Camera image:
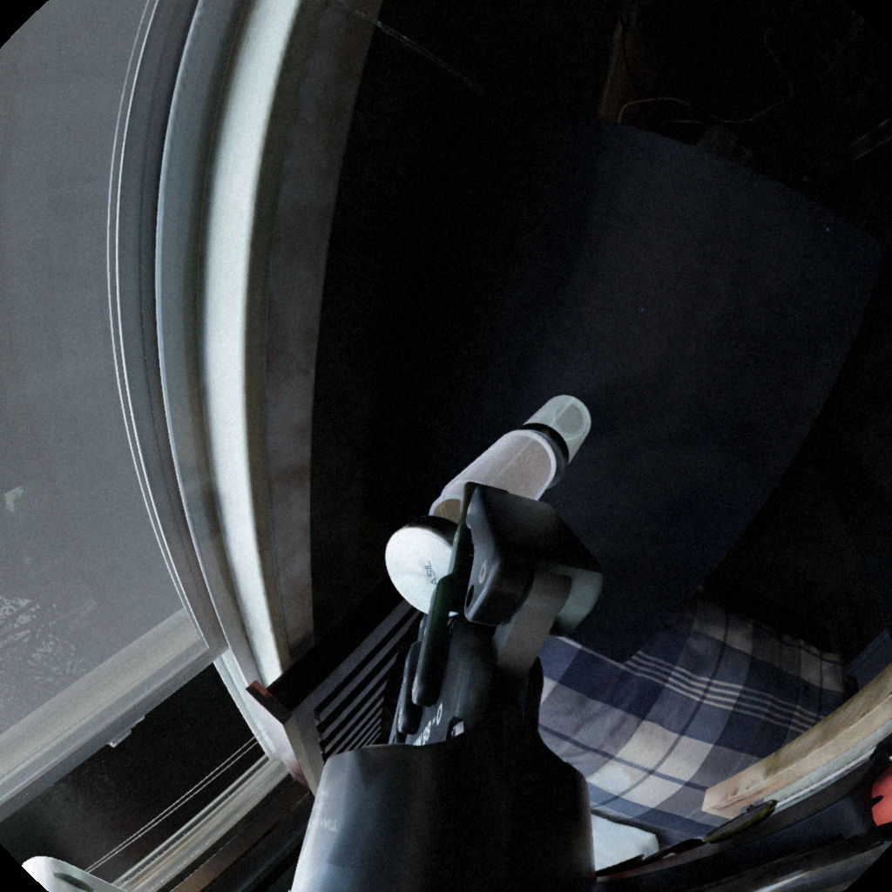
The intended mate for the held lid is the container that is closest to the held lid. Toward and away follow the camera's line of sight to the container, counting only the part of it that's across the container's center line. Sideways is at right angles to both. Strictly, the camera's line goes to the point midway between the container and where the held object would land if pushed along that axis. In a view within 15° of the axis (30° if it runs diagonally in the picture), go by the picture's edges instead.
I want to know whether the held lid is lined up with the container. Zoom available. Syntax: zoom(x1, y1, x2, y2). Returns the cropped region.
zoom(390, 450, 580, 640)
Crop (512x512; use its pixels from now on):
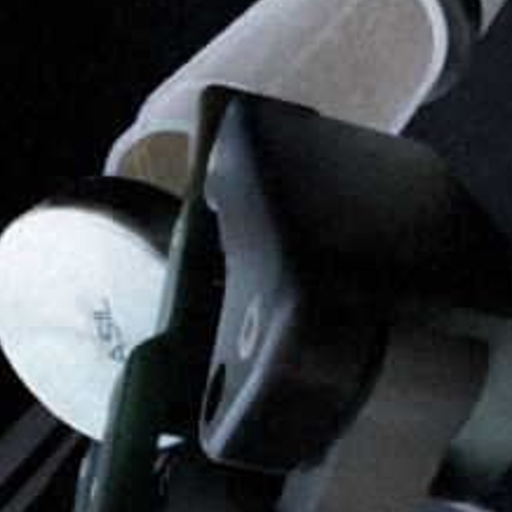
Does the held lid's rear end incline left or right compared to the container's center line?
Left
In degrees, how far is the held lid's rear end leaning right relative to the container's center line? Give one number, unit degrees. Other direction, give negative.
-4
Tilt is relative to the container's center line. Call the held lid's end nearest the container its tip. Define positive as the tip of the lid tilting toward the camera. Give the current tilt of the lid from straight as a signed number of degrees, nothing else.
-5
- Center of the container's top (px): (194, 214)
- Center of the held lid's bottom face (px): (142, 297)
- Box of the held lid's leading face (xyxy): [33, 174, 264, 409]
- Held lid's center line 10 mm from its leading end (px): (108, 326)
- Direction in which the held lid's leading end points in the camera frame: [0.52, -0.26, 0.82]
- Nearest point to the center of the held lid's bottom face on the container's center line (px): (123, 289)
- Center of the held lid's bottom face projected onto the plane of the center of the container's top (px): (211, 220)
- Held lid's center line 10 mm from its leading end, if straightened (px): (109, 332)
